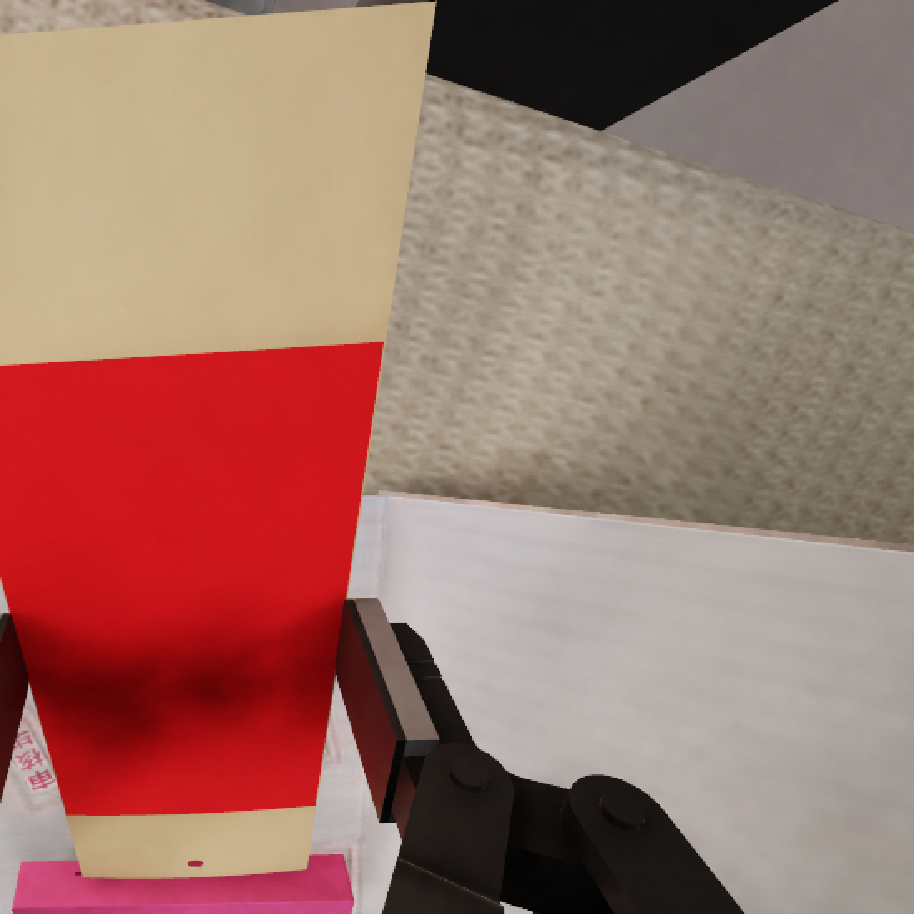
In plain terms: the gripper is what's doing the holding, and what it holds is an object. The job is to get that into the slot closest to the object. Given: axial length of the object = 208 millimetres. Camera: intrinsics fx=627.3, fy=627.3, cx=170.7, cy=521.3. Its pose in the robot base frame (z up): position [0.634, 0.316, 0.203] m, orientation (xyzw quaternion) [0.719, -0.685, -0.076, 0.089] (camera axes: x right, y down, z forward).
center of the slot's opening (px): (186, 873)
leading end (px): (194, 875)
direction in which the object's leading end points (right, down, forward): [0.05, 0.81, 0.58]
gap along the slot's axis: 0.27 cm
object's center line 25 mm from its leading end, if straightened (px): (193, 831)
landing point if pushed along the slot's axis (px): (194, 879)
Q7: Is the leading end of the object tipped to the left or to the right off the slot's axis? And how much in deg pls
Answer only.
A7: right, 1.0°
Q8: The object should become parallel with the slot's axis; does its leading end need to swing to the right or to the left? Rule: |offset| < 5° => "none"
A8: none
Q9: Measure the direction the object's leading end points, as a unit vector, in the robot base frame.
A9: [-0.92, -0.10, -0.37]
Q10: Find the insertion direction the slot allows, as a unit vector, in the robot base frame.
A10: [-0.93, -0.09, -0.36]
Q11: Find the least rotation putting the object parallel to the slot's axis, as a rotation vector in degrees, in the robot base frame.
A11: [0, 1, -1]
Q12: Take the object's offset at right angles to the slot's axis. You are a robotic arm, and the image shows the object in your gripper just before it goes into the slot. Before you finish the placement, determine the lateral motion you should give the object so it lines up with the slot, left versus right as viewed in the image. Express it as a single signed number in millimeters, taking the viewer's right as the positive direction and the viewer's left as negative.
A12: -2.6 mm
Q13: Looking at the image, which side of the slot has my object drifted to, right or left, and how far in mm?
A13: Right, 2.6 mm
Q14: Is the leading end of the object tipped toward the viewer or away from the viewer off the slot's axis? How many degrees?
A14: away, 0.8°
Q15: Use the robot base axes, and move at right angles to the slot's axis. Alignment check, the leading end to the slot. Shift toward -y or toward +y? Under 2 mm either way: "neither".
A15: +y
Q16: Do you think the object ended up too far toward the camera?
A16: Yes
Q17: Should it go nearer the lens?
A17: No
